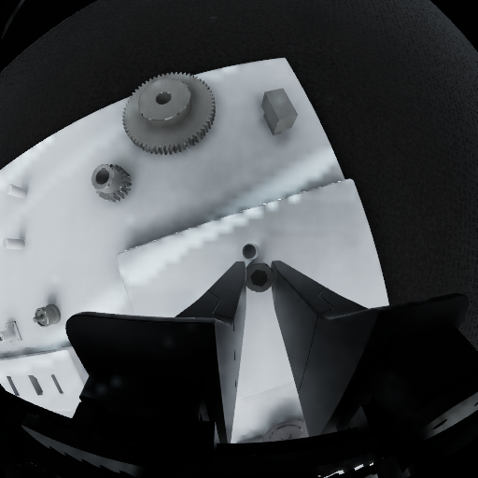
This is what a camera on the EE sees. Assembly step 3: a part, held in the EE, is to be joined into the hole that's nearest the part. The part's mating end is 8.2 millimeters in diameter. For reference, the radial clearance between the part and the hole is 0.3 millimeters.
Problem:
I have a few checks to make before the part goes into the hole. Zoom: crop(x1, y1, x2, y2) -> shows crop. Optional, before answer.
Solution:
crop(200, 220, 300, 320)
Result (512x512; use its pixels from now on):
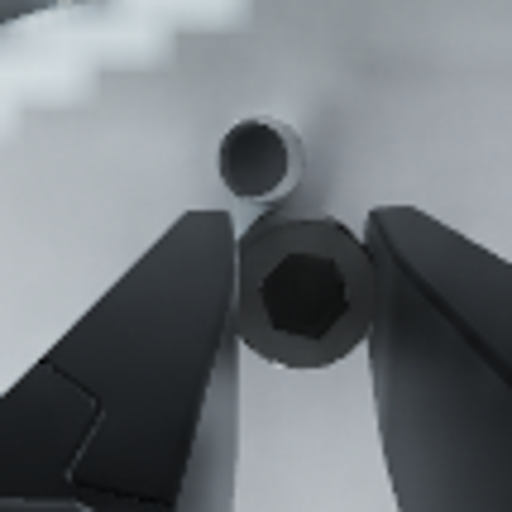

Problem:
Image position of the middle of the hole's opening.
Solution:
[261, 158]

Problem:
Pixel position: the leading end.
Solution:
[281, 247]

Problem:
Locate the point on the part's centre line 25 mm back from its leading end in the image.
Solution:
[301, 288]

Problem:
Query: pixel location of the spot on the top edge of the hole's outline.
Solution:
[261, 115]

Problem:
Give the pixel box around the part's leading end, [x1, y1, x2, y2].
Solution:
[242, 208, 320, 285]

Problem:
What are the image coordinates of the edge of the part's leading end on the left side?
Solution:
[241, 247]

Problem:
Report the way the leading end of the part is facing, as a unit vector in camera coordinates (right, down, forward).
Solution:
[0.00, -0.02, 1.00]

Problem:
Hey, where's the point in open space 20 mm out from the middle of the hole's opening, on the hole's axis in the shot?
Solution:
[282, 156]

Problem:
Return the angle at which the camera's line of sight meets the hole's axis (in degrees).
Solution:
6°

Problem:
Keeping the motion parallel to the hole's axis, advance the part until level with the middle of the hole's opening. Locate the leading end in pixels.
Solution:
[280, 246]

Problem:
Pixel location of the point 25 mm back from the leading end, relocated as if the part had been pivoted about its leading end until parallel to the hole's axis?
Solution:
[314, 264]

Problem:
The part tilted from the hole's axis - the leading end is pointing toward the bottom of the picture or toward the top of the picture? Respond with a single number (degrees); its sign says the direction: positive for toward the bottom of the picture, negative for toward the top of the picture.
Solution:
-5

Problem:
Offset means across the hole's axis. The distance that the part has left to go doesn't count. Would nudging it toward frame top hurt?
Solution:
No

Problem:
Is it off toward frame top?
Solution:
No
